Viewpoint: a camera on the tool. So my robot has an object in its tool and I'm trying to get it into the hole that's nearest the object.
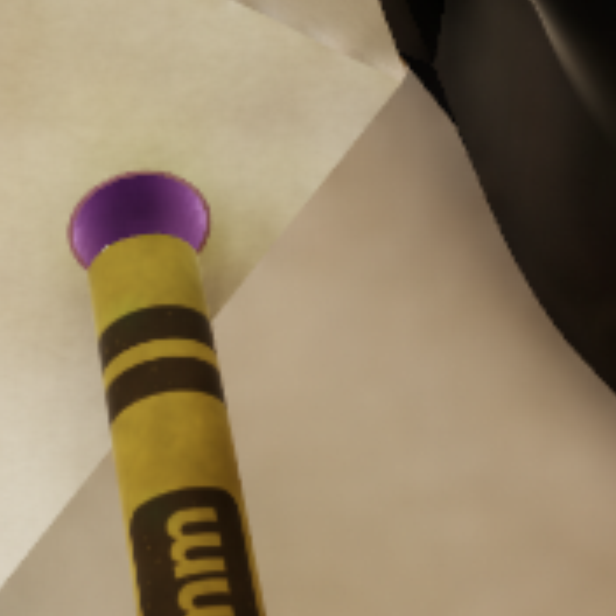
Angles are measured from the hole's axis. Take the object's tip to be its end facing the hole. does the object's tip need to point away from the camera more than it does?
yes

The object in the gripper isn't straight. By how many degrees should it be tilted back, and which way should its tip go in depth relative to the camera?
15°, tip away from the camera

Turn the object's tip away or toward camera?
away
